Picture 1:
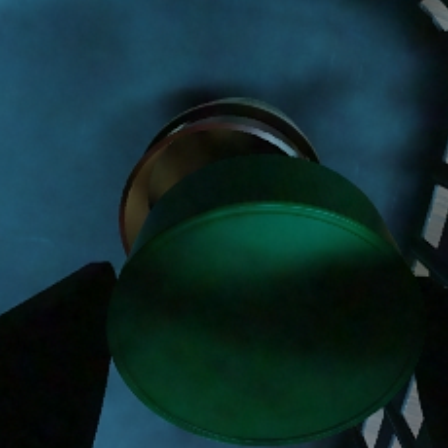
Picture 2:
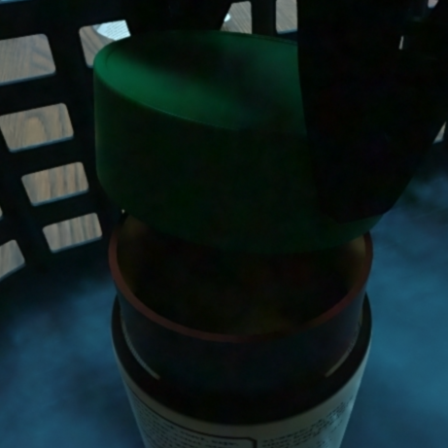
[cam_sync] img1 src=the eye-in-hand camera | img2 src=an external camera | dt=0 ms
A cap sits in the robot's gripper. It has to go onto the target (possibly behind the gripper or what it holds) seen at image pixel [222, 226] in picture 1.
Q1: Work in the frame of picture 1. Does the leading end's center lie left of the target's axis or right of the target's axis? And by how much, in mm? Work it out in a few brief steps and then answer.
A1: Leading end at (263, 272), target at (222, 226)
Gap along the axis ≈ 8.0 mm
Pushed straight on, it lands at (263, 258)
Its miss has a component of 45.1 px right
Scale that way ≈ 3.51 px/mm
Offset = 45.1 / 3.51 = 12.8 mm
Final answer: right, 12.8 mm
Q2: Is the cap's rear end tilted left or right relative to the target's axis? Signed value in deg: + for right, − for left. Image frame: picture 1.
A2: 3
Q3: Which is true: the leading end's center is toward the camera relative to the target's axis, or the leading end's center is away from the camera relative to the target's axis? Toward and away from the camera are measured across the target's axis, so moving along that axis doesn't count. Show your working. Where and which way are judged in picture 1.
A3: Picture 1: leading end at (263, 272), target at (222, 226)
Picture 2: leading end at (245, 168), target at (241, 236)
Let g be the gap along the axis, d the offset away from picture 1's camera, and s the offset to the right in picture 1
s ≈ 12.8 mm
In picture 1 it looks 8.6 mm out along the axis: 0.38 g + 0.91 d - 0.14 s = 8.6
In picture 2 it looks 16.0 mm out along the axis: 0.75 g + 0.31 d + 0.59 s = 16.0
Solving: g = 7.9 mm, d = 8.1 mm
Final answer: away
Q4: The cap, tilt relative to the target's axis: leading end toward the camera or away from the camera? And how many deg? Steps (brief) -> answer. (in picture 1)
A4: If it were straight, the cap would be seen about 28° from end-on
It's seen about 38° from end-on
Its rear end leans 38 - 28 = 10° away from the camera, so its leading end points toward the camera
Final answer: toward, 10°
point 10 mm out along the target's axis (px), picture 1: (217, 241)
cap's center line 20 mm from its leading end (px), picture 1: (265, 332)
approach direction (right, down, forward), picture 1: [0.03, -0.19, 0.98]
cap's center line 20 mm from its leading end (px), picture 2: (256, 84)
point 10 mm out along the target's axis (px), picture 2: (240, 200)
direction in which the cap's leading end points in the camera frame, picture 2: [-0.13, 0.80, 0.58]
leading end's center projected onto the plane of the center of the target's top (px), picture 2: (245, 195)
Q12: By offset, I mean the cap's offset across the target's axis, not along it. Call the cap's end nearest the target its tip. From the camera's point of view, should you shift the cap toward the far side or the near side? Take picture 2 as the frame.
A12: The near side
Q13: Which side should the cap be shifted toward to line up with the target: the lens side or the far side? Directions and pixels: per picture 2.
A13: the lens side
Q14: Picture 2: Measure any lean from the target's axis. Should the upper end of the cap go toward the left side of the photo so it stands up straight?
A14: Yes
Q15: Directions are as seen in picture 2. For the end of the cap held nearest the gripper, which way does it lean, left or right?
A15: right
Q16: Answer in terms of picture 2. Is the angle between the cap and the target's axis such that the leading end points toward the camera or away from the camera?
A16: toward
